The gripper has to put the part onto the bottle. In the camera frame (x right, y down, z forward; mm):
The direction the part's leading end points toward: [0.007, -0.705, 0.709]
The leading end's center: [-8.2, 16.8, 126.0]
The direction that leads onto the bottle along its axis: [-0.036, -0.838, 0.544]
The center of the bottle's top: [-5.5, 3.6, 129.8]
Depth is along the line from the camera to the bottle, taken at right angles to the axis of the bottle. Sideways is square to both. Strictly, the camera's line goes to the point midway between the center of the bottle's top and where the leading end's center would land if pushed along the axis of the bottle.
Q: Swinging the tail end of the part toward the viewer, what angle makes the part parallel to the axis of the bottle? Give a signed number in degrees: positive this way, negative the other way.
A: -12

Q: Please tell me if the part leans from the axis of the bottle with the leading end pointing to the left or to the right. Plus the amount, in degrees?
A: 3° right

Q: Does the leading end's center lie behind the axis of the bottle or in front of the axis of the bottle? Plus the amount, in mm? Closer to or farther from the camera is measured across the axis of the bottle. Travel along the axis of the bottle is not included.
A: 4.2 mm behind
